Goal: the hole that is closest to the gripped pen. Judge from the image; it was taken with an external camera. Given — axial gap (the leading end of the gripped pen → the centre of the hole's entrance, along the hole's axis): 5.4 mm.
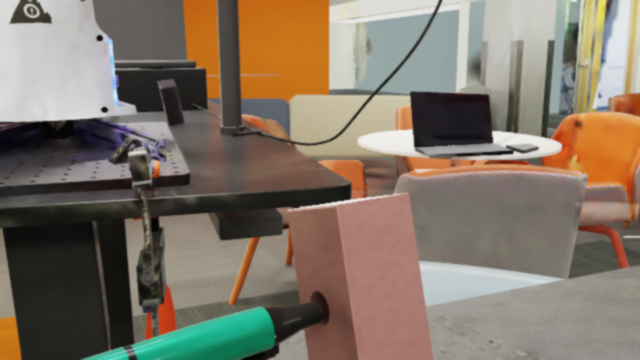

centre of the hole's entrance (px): [319, 308]
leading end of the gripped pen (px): [318, 311]
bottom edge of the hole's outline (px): [324, 326]
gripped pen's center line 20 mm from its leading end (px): [256, 330]
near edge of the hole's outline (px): [328, 306]
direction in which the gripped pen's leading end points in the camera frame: [0.83, -0.13, 0.54]
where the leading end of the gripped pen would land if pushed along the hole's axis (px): [333, 307]

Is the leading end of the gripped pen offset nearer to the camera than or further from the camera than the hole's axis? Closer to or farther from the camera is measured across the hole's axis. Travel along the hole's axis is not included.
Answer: nearer

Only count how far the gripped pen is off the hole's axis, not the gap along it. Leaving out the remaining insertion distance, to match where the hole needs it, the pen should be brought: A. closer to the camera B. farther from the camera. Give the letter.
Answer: B

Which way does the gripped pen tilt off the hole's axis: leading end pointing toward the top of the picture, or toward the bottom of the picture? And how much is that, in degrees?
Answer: up, 1°
